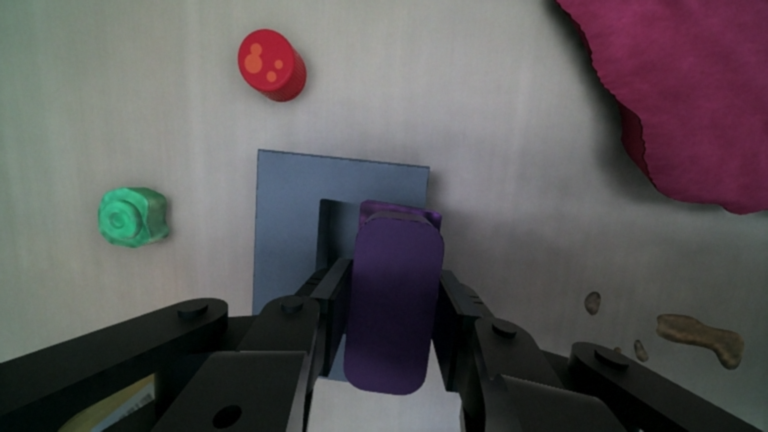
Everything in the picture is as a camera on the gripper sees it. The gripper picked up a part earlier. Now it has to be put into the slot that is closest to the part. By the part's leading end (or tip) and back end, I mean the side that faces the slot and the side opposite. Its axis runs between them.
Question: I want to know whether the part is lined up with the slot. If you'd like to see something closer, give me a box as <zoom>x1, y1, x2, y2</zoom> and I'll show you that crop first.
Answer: <zoom>290, 120, 590, 420</zoom>
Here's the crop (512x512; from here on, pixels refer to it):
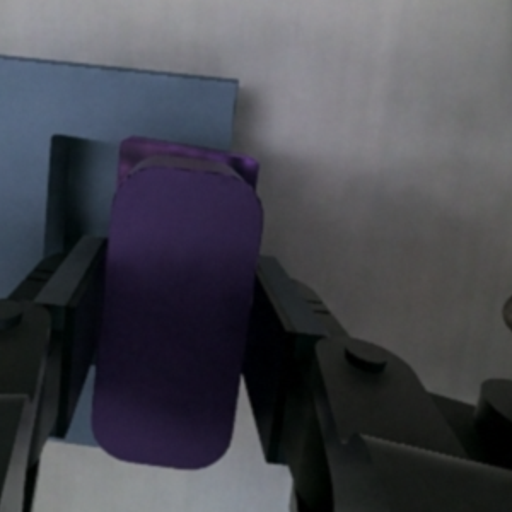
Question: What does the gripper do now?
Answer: Move the part 19.8 mm left and 6.0 mm farther from the camera. Then push it straight in.
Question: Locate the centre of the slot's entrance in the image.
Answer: (100, 258)
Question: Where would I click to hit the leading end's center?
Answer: (174, 260)
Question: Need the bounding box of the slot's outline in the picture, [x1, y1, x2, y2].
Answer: [35, 133, 171, 374]
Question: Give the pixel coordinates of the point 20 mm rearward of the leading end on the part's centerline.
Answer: (173, 292)
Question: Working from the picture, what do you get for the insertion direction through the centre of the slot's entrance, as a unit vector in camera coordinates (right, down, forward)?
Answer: [0.05, -0.13, 0.99]
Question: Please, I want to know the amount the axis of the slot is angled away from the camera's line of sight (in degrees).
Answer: 23
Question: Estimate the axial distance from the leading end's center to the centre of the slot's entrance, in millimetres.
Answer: 1.4
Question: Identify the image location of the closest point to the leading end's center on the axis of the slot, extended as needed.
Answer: (99, 259)
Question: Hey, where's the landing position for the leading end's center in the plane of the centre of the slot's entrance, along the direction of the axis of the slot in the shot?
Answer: (174, 259)
